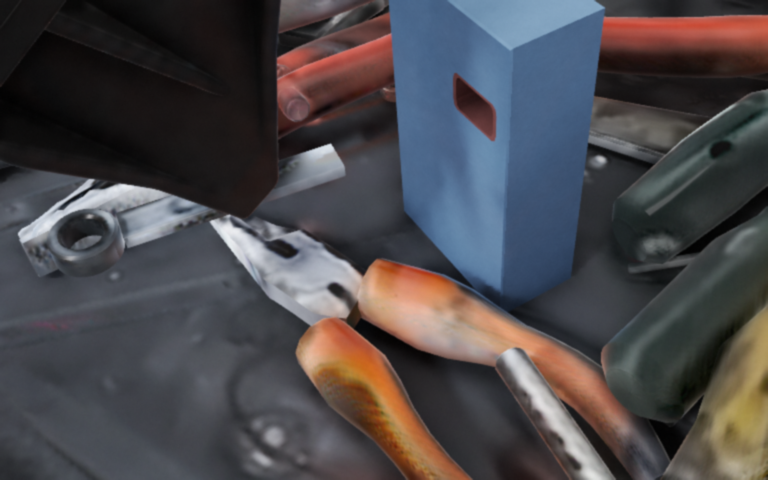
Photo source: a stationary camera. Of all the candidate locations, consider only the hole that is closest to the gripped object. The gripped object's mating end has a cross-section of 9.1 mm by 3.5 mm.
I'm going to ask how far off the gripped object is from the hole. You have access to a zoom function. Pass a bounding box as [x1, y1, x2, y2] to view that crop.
[220, 10, 560, 350]
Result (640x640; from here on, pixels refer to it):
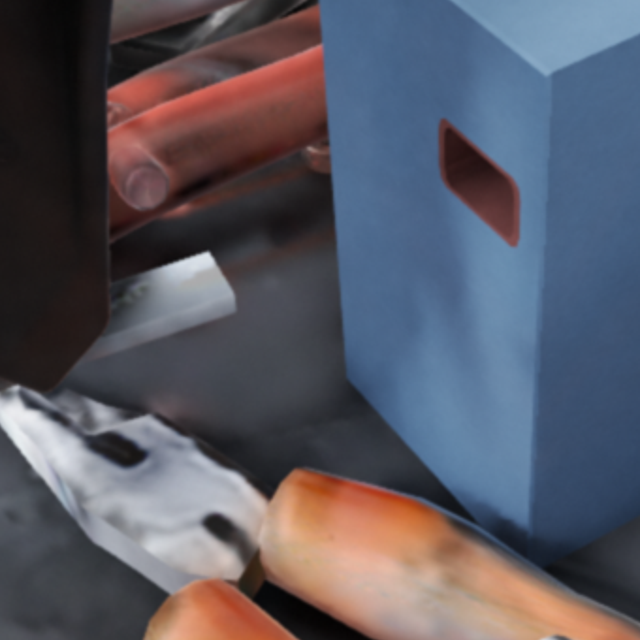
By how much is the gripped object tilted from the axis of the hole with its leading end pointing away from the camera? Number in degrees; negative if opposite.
-5
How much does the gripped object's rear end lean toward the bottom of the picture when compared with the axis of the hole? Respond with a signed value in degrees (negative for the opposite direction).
-6
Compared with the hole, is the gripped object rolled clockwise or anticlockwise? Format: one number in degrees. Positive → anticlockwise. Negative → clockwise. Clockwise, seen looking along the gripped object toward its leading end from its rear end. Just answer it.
-1
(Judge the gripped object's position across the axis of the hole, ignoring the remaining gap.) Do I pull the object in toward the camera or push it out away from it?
Pull it in toward the camera, 8.1 mm.
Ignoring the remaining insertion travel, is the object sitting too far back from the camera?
Yes.
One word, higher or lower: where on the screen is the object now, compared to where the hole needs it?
higher
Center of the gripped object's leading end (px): (222, 281)
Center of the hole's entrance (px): (478, 182)
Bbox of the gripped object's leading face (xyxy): [207, 249, 237, 315]
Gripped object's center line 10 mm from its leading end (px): (145, 307)
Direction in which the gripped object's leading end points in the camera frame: [0.91, -0.33, 0.24]
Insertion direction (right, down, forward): [0.85, -0.42, 0.31]
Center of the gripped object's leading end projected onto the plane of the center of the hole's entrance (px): (445, 180)
